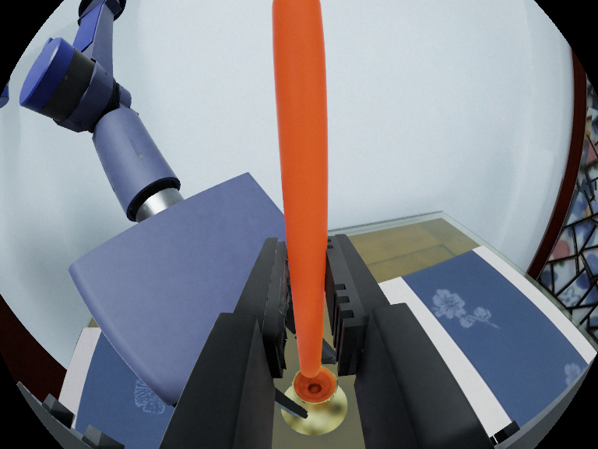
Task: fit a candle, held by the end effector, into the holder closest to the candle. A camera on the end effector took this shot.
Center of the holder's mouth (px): [314, 384]
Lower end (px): [310, 369]
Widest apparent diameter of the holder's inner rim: 41 px
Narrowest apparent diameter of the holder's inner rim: 35 px
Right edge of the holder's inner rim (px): [335, 383]
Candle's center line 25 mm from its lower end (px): [310, 353]
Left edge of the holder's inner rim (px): [294, 384]
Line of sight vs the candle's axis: 20 degrees
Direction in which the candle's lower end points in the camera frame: [0.05, 0.84, 0.54]
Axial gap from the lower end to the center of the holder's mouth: 43.9 mm
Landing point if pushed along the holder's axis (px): [310, 391]

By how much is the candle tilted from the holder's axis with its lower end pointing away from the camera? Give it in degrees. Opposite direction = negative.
4

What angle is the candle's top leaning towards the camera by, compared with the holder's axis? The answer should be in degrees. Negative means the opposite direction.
4

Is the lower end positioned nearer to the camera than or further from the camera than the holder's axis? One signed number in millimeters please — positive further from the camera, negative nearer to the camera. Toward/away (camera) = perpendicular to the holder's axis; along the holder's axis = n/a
-6.6
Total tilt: 4 degrees
